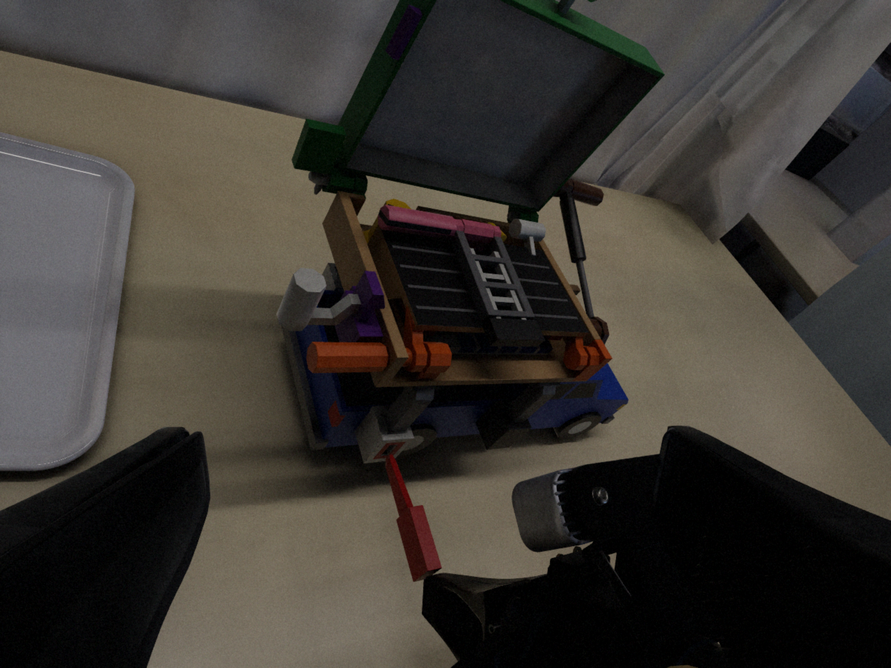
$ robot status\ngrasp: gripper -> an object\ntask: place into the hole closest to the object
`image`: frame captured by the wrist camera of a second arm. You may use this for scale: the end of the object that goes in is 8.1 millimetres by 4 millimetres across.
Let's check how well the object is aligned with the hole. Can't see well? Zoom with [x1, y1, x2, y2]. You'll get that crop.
[320, 430, 430, 540]
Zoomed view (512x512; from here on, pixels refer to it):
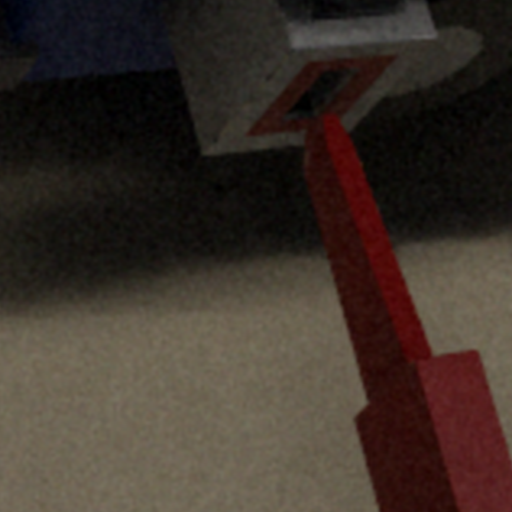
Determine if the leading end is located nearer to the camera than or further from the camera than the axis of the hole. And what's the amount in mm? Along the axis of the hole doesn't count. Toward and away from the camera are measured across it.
nearer, 8.8 mm
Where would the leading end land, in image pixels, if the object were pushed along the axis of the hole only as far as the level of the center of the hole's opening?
(304, 73)
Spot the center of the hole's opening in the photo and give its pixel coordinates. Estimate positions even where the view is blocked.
(321, 95)
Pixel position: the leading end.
(319, 124)
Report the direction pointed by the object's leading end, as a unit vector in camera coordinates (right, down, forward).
[-0.31, -0.80, 0.51]
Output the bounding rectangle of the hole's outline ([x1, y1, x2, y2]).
[283, 69, 359, 120]
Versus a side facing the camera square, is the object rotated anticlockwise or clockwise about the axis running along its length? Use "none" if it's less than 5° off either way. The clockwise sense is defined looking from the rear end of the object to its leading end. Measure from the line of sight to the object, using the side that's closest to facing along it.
clockwise
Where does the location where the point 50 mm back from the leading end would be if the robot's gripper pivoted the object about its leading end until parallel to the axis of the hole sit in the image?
(430, 502)
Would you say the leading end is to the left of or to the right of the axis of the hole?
left
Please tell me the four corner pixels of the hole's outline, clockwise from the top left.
(325, 72), (359, 69), (316, 117), (283, 120)
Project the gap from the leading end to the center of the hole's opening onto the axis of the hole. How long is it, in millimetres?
7.3 mm
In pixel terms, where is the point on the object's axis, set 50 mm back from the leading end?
(427, 503)
